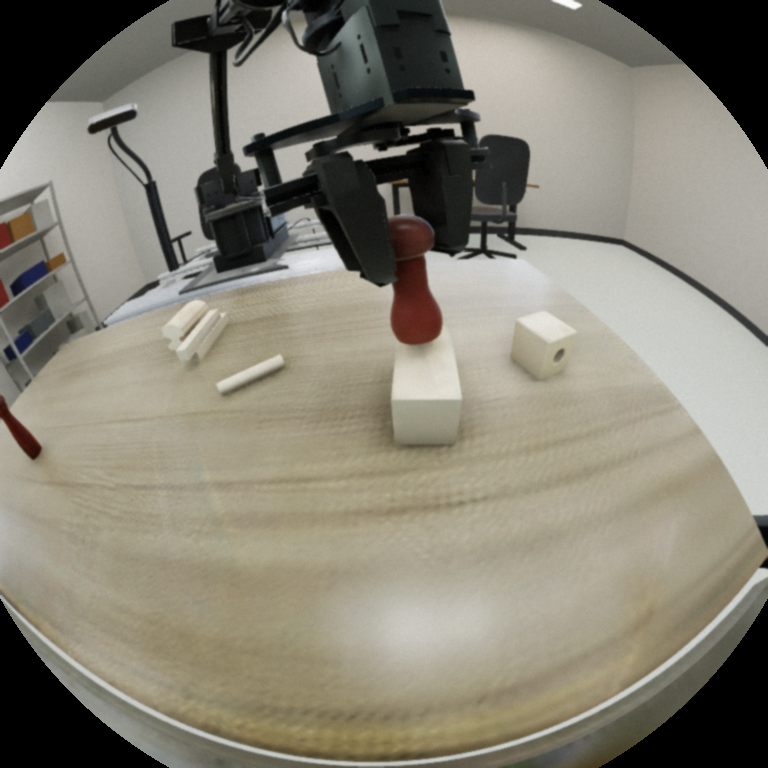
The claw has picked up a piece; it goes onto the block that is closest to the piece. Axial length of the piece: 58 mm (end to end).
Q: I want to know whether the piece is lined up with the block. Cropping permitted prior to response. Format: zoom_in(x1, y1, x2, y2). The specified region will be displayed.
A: zoom_in(250, 110, 580, 440)
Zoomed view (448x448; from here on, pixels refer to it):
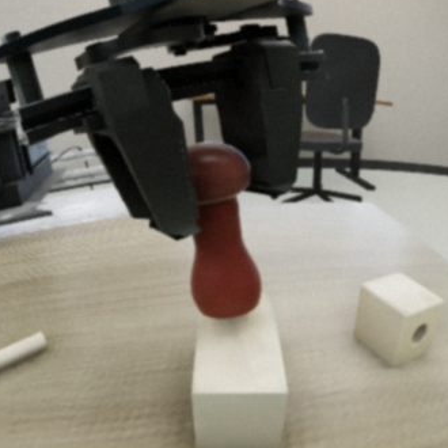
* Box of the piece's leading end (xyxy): [197, 287, 260, 320]
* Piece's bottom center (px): (228, 302)
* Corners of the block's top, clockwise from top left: (200, 292), (271, 292), (288, 392), (190, 393)
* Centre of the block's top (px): (237, 334)
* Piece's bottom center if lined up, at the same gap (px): (237, 316)

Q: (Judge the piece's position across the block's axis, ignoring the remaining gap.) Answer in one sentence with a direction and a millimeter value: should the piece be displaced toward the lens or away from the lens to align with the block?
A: It should be displaced 9.2 mm toward the lens.

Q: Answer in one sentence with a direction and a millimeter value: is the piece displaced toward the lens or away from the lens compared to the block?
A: It is displaced 9.2 mm away from the lens.
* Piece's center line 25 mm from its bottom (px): (218, 239)
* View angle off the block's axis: 55 degrees
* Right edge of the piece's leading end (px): (260, 299)
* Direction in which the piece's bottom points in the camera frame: [0.20, 0.77, 0.61]
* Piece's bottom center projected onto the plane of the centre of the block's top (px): (229, 320)
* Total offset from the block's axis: 9.7 mm
